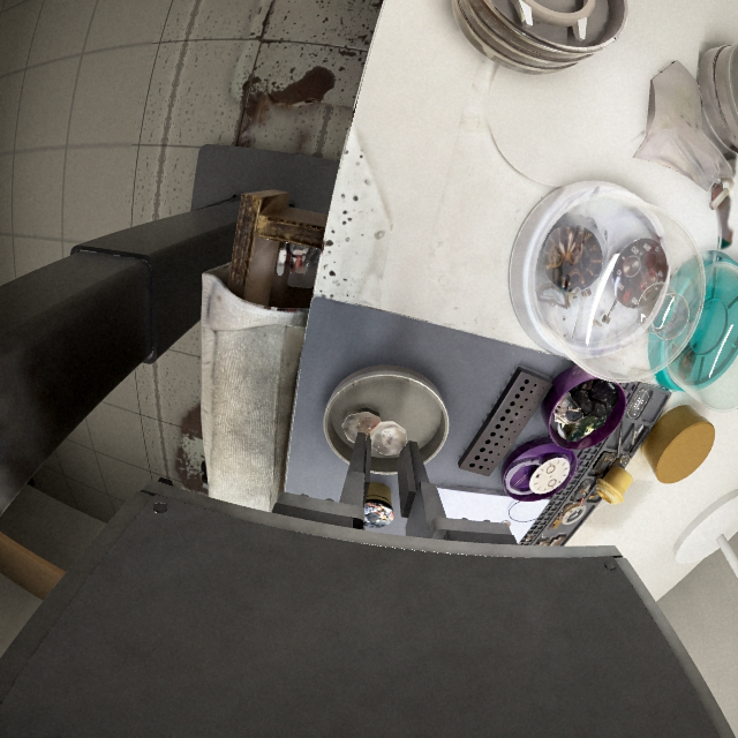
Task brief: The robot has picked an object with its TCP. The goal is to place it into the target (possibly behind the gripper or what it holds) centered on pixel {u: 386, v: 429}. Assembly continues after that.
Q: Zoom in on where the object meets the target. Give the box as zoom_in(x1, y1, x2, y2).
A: zoom_in(300, 300, 500, 500)
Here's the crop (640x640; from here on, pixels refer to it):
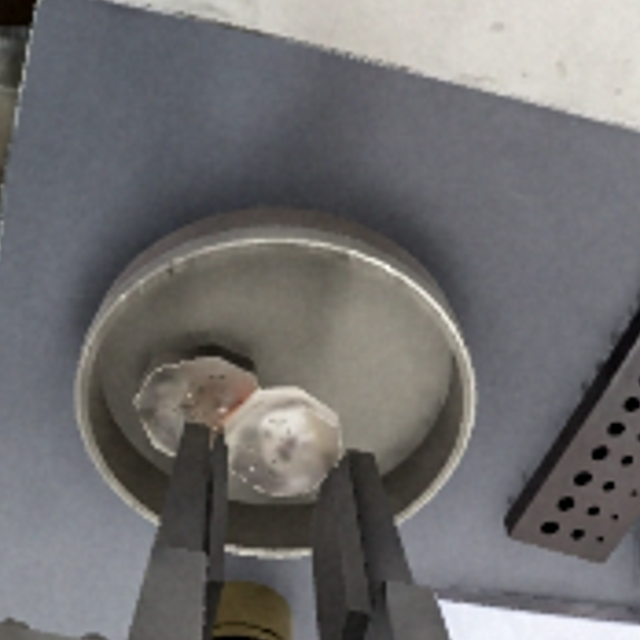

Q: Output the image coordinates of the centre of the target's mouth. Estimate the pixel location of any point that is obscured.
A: (275, 415)

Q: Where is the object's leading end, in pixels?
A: (283, 434)

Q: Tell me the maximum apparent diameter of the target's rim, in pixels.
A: 375 px

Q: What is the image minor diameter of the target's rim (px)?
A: 298 px

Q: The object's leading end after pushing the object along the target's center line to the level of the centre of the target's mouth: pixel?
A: (282, 365)

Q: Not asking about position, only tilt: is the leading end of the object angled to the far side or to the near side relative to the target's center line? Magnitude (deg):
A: Far side, 4 degrees

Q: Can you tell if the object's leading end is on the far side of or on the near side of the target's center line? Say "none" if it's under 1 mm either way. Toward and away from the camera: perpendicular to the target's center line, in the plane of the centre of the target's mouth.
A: Near side

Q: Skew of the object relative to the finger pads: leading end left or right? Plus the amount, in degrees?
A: Hard to tell from this view: somewhere between 6 degrees left and 25 degrees right. I'd look again from closer, or from another side.

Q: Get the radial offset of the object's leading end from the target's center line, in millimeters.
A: 10.4 mm
